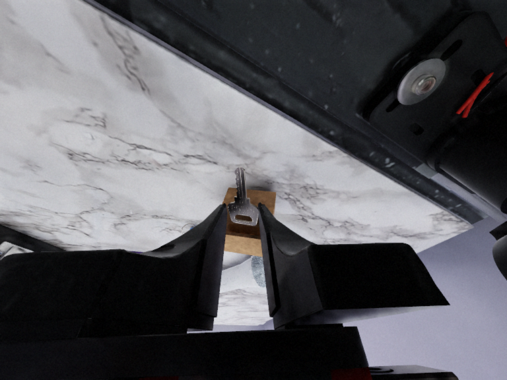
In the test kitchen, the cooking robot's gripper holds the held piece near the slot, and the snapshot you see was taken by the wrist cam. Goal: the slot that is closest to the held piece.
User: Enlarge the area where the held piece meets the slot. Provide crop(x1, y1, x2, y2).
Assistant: crop(210, 140, 320, 250)
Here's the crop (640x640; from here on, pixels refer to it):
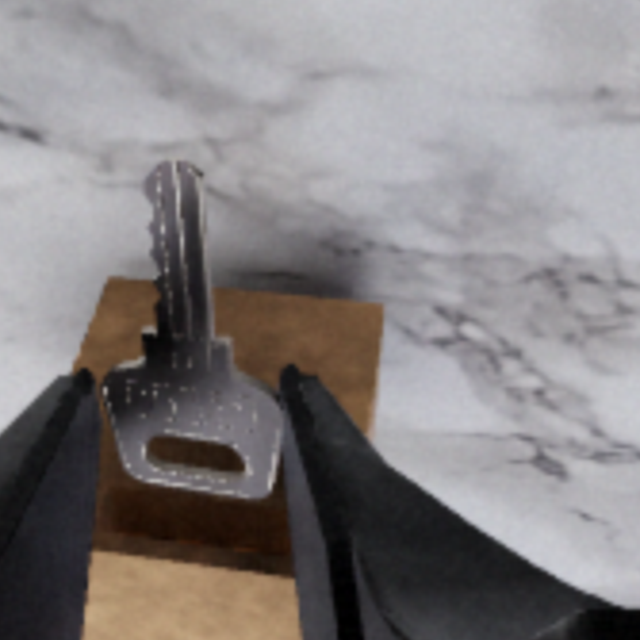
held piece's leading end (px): (199, 487)
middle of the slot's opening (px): (202, 521)
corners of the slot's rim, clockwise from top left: (107, 486), (310, 512), (302, 559), (93, 530)
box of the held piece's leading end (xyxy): [128, 471, 271, 503]
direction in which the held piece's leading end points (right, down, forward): [0.04, 0.85, 0.53]
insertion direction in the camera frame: [0.03, 0.72, 0.70]
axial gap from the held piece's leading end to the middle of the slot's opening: 7.8 mm
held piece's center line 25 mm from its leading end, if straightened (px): (186, 371)
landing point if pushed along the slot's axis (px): (202, 518)
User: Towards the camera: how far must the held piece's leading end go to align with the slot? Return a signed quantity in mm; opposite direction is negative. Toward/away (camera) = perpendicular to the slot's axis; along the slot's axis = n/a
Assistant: 0.5
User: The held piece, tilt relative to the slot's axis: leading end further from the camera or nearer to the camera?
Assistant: nearer
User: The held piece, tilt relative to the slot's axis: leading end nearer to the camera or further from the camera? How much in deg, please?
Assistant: 12° nearer
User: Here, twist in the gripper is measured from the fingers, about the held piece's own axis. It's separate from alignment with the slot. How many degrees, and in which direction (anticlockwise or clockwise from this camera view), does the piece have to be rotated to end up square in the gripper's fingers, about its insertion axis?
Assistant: 17°, anticlockwise
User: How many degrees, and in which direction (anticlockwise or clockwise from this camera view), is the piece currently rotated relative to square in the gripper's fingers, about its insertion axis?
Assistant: 17°, clockwise
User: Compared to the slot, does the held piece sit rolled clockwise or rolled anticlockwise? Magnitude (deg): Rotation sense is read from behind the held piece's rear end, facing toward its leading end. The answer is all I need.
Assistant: 5° clockwise
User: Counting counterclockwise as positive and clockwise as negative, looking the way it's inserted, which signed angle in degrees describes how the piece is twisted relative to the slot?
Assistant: -5°
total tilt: 12°
